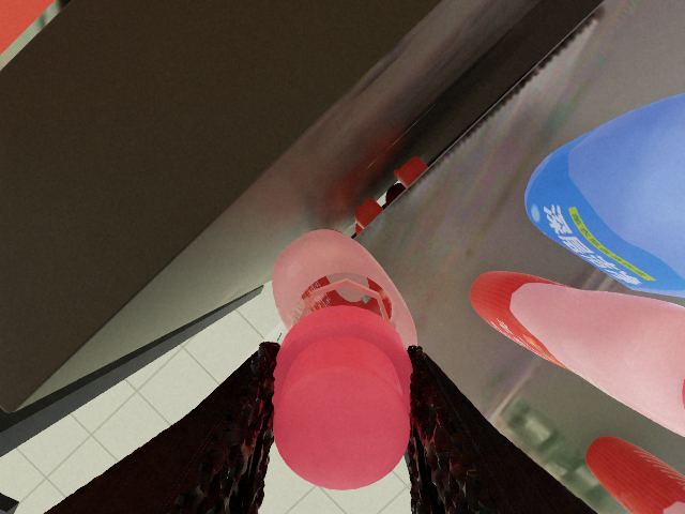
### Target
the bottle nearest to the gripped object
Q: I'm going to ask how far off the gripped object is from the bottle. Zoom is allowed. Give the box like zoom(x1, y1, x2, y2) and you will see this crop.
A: zoom(230, 260, 450, 480)
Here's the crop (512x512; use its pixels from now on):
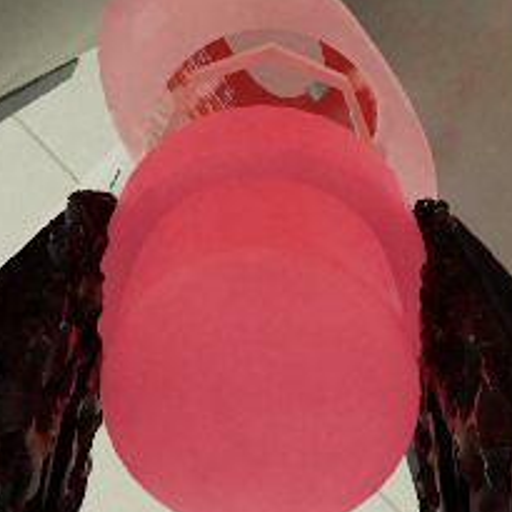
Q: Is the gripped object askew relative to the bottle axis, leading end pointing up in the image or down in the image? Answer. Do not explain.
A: up
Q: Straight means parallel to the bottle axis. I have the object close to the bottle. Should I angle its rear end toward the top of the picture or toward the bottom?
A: Top
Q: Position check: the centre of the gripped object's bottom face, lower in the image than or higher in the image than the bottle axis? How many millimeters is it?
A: lower, 7.5 mm
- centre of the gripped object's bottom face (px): (263, 256)
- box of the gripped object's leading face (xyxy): [107, 106, 419, 399]
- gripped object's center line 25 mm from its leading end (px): (260, 387)
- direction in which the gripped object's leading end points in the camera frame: [0.01, -0.15, 0.99]
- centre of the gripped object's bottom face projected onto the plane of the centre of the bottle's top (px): (262, 215)
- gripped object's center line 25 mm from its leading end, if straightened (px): (263, 355)
